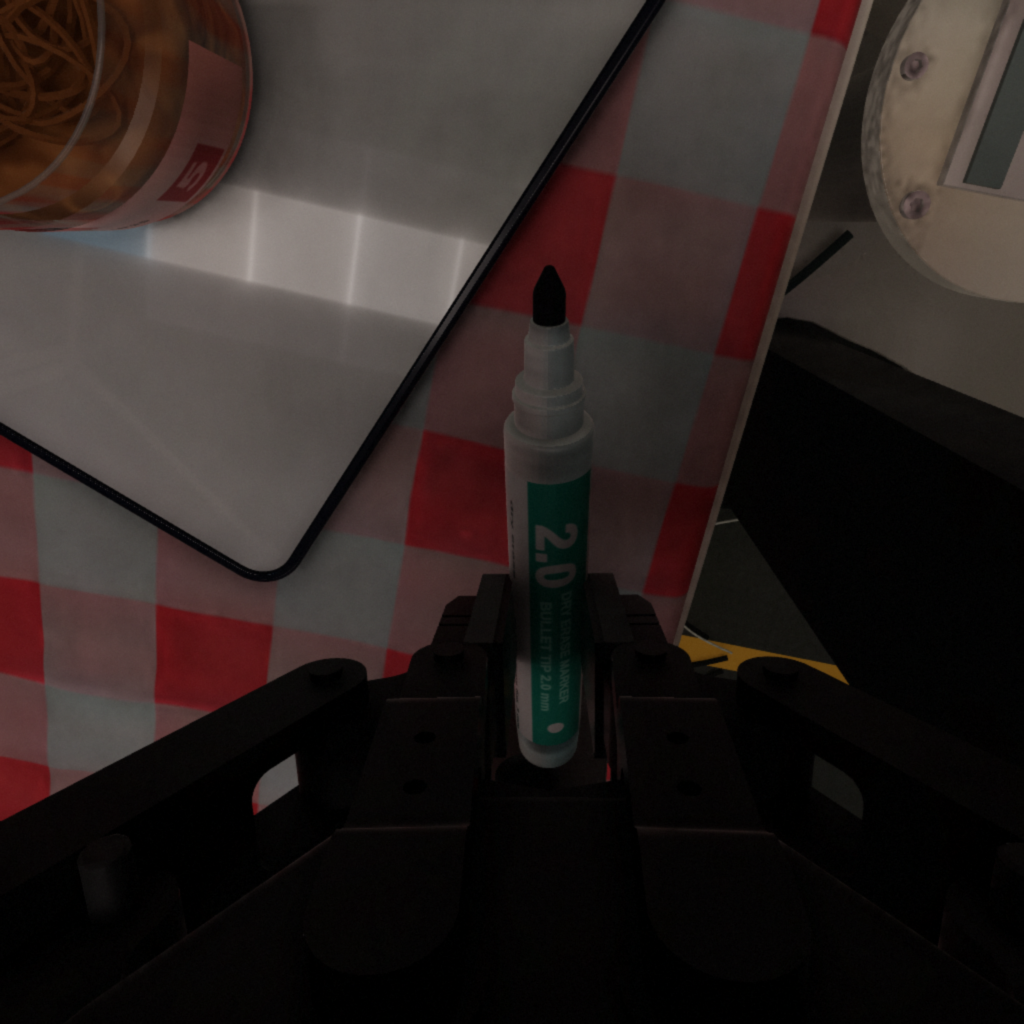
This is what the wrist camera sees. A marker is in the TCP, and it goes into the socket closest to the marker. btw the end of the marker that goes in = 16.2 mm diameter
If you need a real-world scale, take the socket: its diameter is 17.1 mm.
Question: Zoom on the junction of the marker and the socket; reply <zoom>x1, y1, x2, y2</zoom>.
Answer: <zoom>320, 420, 710, 810</zoom>
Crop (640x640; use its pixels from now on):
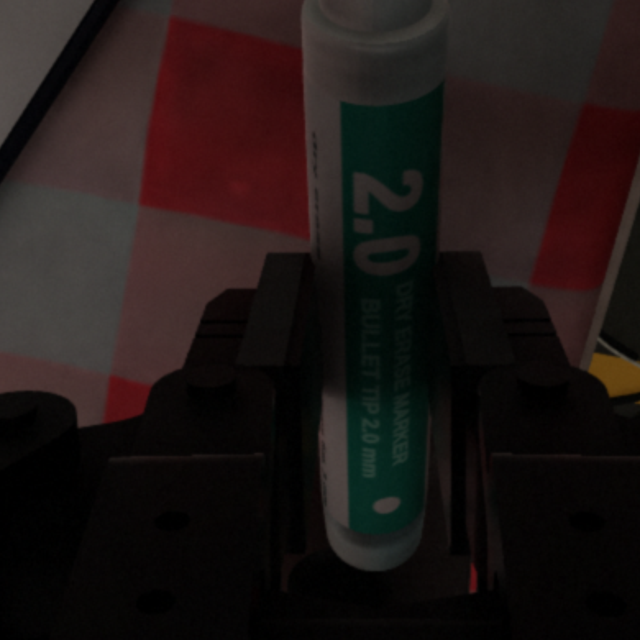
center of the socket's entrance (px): [340, 584]
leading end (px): [374, 532]
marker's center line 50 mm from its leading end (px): [374, 317]
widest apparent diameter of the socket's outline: 107 px
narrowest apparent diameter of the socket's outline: 76 px
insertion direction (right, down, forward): [0.01, 0.93, 0.38]
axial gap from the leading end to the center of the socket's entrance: 6.9 mm
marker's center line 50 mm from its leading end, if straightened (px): [377, 254]
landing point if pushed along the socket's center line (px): [373, 566]
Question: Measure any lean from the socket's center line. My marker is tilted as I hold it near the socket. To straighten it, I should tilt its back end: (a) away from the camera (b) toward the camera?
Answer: a
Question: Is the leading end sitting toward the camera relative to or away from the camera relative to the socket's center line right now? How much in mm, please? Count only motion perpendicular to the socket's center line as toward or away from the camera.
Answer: away, 4.2 mm
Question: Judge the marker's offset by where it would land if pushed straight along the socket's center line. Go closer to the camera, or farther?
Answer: Closer.
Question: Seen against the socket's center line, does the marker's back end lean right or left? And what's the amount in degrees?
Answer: left, 1°
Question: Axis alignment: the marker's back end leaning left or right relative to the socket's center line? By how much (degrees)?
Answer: left, 1°
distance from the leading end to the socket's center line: 6.8 mm
